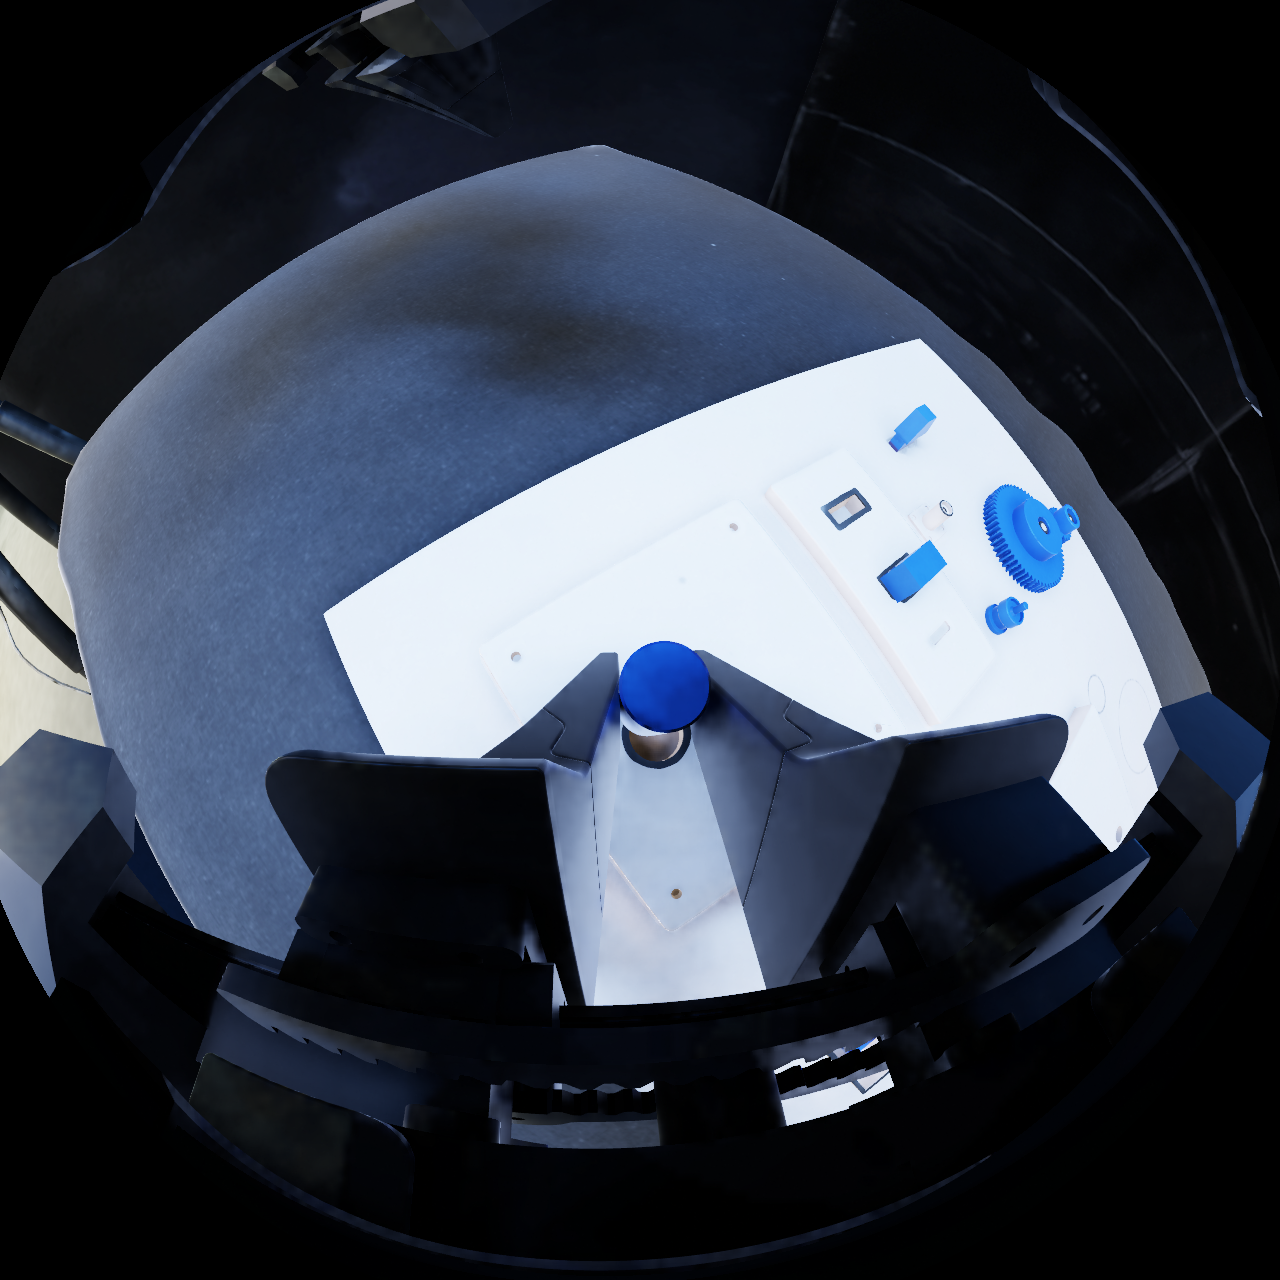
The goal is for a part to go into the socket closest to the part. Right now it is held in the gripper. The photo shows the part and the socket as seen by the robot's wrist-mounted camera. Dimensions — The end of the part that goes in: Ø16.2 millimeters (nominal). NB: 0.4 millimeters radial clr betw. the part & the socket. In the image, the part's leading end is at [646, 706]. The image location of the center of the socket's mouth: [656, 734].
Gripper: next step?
Swing the part's rear end 3 deg right and 4 deg toward the top of the picture, pivoting on its leading end. Move the part 5 mm right and 6 mm toward the bottom of the picture. Then slide it straight in.
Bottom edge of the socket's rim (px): [656, 761]
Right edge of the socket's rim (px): [683, 734]
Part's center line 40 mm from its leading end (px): [659, 691]
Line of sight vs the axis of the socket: 9 deg
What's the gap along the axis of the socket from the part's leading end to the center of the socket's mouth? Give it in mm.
Hard to tell when looking along the axis: roughly 9 to 25 mm. A look from the side would settle it.
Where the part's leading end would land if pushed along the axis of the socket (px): [640, 714]
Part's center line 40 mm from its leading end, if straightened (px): [671, 678]
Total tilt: 5 deg
